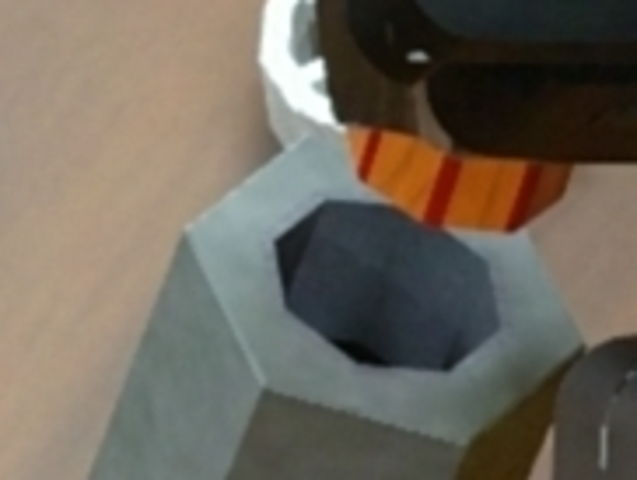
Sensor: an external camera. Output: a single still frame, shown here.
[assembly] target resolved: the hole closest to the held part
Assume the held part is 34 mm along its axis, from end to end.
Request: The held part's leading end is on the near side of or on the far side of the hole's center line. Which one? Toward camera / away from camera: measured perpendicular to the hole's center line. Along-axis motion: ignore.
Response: Near side
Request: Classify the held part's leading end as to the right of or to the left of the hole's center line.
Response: Right
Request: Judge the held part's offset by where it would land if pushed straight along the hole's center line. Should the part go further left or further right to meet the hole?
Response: left
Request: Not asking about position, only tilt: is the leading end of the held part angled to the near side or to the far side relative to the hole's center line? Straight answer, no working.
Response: Near side
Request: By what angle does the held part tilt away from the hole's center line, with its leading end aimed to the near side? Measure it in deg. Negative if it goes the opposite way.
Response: +6
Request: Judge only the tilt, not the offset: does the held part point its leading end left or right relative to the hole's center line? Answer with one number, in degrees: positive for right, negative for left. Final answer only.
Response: +3
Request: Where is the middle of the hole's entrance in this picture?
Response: [386, 284]
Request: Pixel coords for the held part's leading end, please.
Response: [451, 162]
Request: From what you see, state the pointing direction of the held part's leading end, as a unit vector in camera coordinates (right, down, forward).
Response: [-0.22, 0.75, 0.63]
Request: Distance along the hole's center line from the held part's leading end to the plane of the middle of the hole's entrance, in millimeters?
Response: 19.9 mm
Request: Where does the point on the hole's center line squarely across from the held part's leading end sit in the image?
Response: [443, 148]
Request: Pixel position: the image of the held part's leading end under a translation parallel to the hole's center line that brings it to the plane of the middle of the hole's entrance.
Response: [395, 299]
